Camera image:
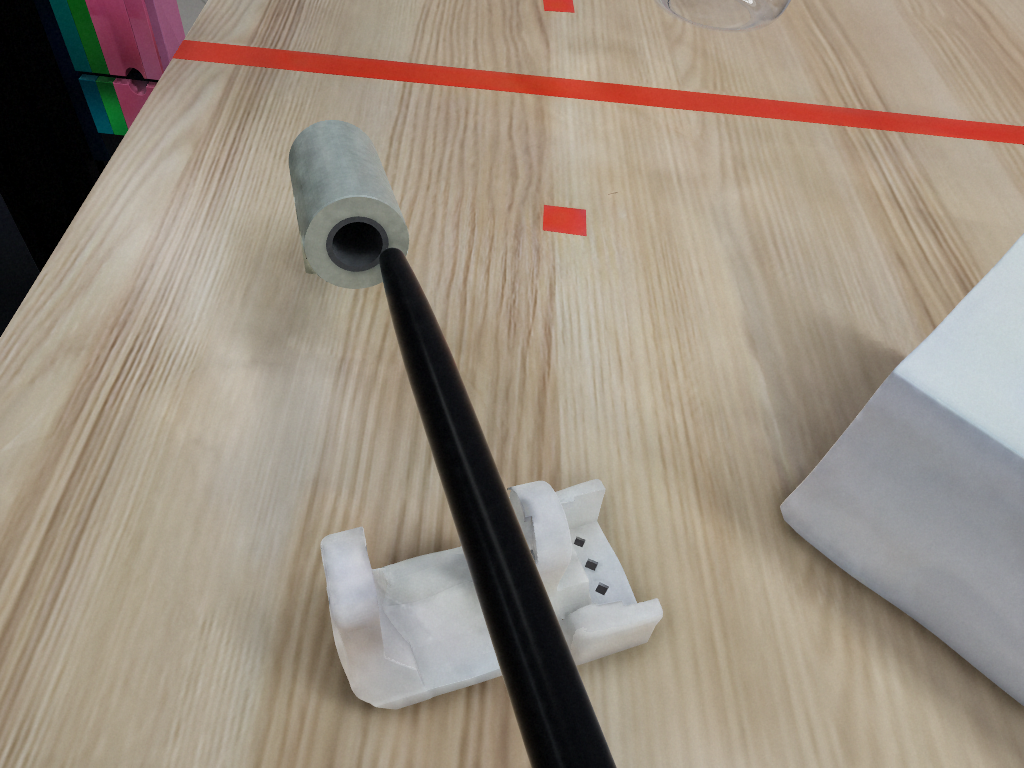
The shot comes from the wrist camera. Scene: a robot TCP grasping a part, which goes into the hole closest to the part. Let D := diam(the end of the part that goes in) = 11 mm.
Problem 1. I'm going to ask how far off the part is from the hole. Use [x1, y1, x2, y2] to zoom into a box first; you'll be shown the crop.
[290, 150, 460, 320]
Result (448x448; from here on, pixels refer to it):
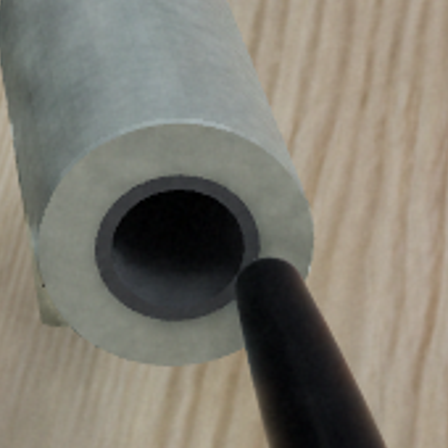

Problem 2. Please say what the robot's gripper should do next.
Move the part 8.2 mm left and 2.5 mm away from the camera. Then guide it straight in.

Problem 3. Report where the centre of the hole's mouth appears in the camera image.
[178, 249]

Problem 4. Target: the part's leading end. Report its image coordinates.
[264, 276]

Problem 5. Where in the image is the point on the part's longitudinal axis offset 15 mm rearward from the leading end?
[291, 351]

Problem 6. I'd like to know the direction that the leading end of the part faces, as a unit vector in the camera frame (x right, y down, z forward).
[-0.30, -0.64, 0.71]

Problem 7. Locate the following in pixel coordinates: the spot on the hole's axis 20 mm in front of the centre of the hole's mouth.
[204, 340]

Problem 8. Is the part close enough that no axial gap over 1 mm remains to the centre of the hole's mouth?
No

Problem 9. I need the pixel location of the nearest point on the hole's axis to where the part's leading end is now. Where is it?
[197, 317]

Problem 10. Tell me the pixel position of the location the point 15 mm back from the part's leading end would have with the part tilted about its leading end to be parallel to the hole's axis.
[290, 349]

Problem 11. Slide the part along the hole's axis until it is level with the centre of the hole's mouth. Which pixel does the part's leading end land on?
[242, 211]
